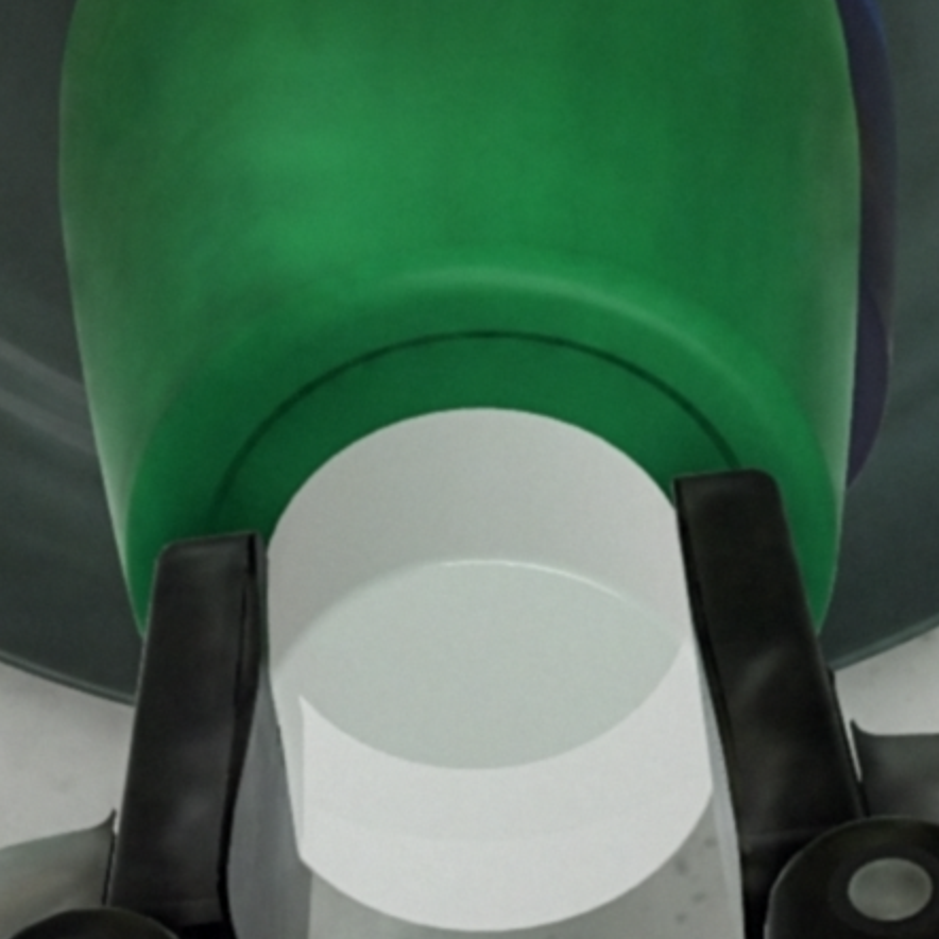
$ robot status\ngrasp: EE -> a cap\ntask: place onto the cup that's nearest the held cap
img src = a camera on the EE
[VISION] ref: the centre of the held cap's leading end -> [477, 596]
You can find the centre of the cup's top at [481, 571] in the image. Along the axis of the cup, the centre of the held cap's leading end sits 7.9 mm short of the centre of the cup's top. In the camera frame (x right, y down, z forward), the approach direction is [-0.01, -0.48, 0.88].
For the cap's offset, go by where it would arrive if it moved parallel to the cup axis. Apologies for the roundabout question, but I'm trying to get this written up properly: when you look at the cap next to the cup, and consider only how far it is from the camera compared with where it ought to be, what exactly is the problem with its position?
It's too close to the camera
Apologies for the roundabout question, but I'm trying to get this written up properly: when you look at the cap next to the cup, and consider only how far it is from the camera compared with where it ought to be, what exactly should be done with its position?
Move it farther from the camera
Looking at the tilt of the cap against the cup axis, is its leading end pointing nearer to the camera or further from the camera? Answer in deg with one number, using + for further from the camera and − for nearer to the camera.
1
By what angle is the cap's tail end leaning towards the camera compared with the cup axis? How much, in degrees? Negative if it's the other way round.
1
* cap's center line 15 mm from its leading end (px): [485, 729]
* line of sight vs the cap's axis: 34°
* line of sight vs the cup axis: 34°
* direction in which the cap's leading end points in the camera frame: [-0.01, -0.47, 0.88]
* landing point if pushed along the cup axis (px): [474, 532]
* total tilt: 1°
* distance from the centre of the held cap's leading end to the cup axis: 3.4 mm
